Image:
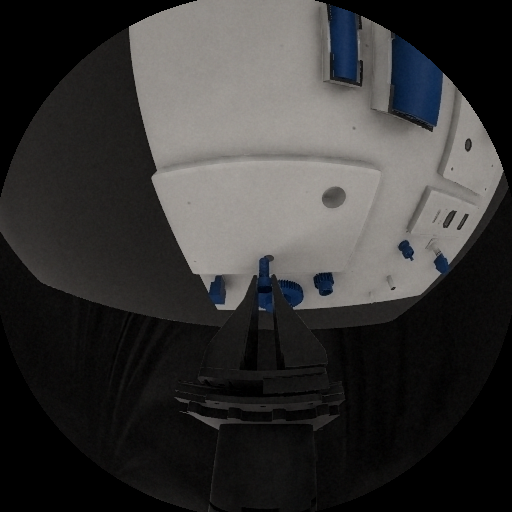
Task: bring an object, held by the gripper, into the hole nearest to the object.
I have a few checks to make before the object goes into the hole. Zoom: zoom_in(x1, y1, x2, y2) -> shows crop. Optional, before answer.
zoom_in(220, 210, 320, 310)
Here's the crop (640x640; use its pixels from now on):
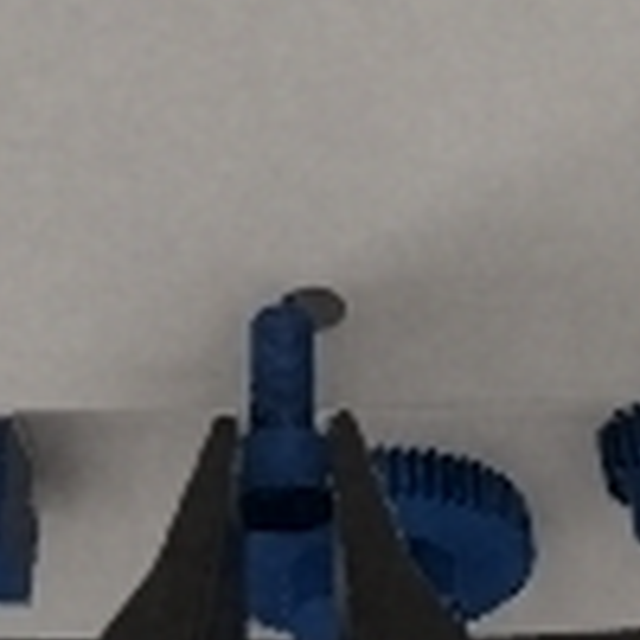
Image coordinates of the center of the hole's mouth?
[311, 310]
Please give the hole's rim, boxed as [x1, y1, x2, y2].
[277, 288, 345, 332]
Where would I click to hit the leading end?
[282, 322]
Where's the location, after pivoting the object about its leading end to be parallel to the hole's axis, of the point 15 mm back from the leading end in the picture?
[283, 414]
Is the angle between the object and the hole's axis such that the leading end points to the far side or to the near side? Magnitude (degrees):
near side, 2°
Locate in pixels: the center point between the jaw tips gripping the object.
[290, 450]
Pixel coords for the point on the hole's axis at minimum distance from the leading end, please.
[311, 314]
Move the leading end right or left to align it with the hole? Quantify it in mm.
right, 4 mm
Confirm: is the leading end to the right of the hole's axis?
no
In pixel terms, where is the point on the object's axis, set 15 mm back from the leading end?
[283, 416]
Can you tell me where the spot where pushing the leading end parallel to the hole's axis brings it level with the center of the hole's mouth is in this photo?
[282, 318]
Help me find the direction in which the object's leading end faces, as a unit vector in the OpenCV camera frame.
[0.02, -0.77, 0.64]
